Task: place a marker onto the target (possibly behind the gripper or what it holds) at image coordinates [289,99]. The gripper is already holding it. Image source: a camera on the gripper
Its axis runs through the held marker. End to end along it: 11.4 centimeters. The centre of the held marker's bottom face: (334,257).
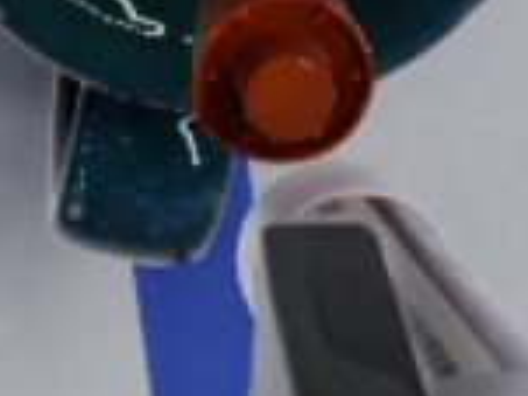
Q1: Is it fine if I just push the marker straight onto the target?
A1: Not yet. Tilt the marker's rear end 4.1° left and 11.9° away from the camera, pivoting on its leading end. Shift the marker 6 mm towards the camera. Then slide it straight on.
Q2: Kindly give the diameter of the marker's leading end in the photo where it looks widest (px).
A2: 196 px
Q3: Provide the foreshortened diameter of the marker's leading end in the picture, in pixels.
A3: 191 px
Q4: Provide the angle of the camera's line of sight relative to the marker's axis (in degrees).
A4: 13.0°
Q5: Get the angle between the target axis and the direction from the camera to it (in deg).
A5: 20.8°
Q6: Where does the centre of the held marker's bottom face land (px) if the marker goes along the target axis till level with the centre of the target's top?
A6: (307,156)
